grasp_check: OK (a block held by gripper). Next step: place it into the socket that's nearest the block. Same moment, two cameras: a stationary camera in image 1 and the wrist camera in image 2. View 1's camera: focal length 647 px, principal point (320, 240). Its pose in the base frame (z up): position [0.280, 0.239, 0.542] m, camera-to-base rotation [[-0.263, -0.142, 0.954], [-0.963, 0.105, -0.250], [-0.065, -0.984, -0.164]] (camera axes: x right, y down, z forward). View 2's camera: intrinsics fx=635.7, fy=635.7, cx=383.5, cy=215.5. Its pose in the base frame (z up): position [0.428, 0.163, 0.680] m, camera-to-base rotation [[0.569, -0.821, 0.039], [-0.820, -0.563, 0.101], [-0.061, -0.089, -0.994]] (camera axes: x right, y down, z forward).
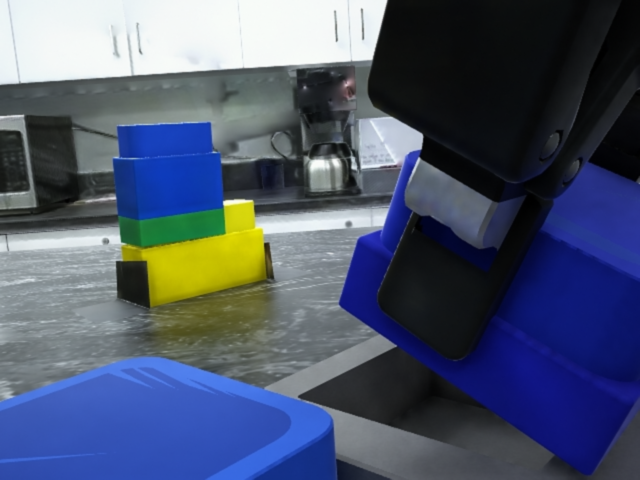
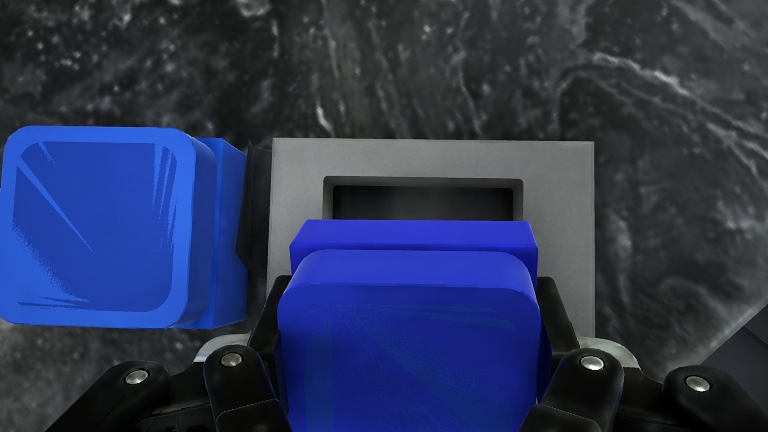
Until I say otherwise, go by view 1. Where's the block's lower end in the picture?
(512, 333)
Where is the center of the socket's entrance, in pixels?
(469, 381)
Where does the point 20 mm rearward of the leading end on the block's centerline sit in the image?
(543, 264)
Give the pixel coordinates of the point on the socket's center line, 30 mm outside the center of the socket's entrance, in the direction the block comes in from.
(466, 270)
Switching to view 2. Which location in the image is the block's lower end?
(416, 320)
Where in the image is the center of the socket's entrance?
(420, 277)
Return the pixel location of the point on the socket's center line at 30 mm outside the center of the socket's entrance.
(420, 278)
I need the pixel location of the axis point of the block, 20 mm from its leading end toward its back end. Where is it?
(412, 357)
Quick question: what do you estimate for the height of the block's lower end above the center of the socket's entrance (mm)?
15.5
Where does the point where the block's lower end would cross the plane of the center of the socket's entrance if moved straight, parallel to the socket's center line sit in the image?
(416, 317)
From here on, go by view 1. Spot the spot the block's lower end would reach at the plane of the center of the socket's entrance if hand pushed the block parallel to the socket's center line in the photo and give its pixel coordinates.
(513, 393)
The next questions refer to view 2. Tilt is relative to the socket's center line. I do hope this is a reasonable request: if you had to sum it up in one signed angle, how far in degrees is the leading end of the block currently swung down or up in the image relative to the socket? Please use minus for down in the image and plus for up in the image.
+24°
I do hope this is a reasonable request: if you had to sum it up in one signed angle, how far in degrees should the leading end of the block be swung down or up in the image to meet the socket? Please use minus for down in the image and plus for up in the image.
-24°
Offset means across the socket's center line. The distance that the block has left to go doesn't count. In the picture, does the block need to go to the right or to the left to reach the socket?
It needs to go to the right.
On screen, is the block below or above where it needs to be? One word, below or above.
below
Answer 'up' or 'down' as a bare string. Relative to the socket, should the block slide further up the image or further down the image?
up
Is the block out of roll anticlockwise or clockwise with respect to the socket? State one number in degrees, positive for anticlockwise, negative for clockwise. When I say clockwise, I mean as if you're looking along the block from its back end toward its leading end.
1
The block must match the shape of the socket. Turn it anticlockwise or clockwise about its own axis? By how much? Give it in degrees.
1 degree clockwise
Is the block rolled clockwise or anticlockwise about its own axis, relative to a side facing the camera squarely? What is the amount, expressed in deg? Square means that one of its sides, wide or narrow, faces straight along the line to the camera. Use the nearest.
6 degrees anticlockwise
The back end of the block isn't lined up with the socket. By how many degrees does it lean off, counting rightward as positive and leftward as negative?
-3°
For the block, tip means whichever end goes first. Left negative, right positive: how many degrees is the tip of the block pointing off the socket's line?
3°
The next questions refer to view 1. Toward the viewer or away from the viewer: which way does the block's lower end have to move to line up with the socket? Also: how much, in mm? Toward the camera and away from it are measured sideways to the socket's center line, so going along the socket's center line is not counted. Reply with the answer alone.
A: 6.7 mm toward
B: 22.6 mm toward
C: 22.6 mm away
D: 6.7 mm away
D
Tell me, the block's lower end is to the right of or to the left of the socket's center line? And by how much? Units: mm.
10.8 mm right
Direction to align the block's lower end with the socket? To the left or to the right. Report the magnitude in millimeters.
10.8 mm left
